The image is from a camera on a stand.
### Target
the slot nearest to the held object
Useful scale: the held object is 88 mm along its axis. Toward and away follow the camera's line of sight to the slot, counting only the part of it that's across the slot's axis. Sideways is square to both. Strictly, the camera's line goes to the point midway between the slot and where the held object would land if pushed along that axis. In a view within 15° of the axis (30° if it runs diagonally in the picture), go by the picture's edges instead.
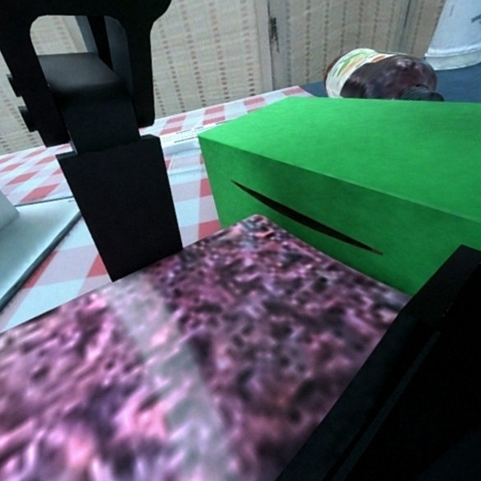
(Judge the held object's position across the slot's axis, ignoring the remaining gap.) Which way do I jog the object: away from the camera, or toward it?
away
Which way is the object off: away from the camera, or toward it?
toward
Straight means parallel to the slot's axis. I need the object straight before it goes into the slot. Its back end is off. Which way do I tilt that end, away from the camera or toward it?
Away from the camera.
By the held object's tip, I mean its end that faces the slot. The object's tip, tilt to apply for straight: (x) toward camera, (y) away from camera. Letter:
x
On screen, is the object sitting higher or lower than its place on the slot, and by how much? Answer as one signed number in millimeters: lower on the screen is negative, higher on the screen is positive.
-17.4 mm
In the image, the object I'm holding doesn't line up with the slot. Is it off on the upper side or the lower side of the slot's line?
lower
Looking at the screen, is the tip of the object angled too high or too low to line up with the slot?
Too low
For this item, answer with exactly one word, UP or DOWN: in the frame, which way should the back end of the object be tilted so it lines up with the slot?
DOWN
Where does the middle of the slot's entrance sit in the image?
x=285, y=211
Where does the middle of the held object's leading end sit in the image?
x=326, y=252
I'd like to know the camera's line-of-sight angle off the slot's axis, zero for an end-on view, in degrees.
56
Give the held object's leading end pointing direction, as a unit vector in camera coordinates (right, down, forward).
[0.82, -0.37, 0.44]
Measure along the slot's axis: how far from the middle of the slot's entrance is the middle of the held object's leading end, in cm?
0.26 cm
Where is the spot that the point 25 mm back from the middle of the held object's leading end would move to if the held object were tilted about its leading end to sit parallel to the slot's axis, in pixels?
x=261, y=301
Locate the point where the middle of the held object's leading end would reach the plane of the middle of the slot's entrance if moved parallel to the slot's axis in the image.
x=332, y=247
